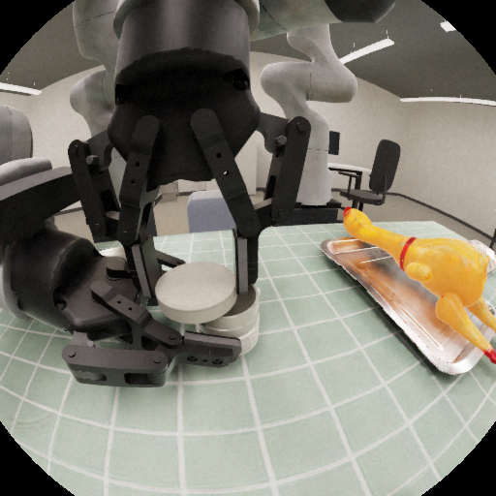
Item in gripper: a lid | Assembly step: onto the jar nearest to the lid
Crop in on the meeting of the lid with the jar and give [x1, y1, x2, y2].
[100, 230, 310, 440]
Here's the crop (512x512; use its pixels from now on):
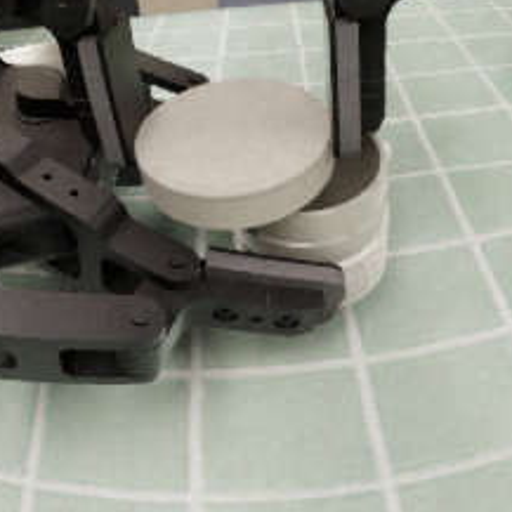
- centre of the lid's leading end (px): [237, 160]
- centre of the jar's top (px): [305, 157]
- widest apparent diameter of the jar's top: 164 px
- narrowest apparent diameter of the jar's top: 104 px
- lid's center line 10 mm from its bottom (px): [232, 131]
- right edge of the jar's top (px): [385, 146]
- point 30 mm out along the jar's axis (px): [298, 63]
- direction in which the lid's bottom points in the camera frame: [0.01, 0.90, 0.44]
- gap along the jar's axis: 0.18 cm
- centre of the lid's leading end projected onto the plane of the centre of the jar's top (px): [238, 165]
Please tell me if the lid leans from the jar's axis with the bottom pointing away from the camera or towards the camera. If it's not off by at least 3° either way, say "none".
none
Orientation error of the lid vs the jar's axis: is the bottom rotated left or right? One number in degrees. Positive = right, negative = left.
1
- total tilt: 2°
